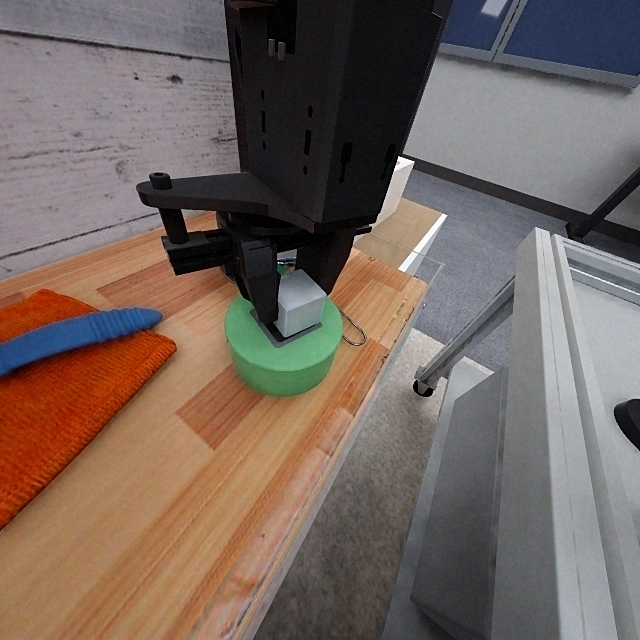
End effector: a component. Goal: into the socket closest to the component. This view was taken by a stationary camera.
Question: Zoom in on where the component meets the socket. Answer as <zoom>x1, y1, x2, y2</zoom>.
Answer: <zoom>230, 260, 350, 380</zoom>
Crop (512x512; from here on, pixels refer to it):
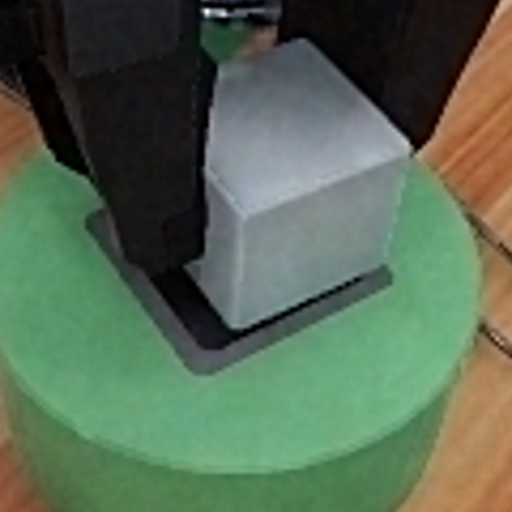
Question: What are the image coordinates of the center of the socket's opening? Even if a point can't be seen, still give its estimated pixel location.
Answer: [239, 248]
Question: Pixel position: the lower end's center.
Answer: [264, 240]
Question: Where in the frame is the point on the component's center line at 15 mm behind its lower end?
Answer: [273, 162]
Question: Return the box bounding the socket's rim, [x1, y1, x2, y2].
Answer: [107, 159, 371, 356]
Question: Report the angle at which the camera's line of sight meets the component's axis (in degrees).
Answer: 42 degrees
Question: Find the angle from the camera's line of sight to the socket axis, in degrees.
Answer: 41 degrees
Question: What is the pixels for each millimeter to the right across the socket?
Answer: 7.3
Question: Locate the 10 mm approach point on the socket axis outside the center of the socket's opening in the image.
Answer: [242, 198]
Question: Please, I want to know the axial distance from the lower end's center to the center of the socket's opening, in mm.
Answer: 1.0 mm
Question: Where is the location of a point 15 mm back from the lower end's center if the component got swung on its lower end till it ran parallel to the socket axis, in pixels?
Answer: [271, 162]
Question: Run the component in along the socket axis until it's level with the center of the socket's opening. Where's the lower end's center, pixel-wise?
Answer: [264, 245]
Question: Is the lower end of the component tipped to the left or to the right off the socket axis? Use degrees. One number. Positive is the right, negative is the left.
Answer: -1
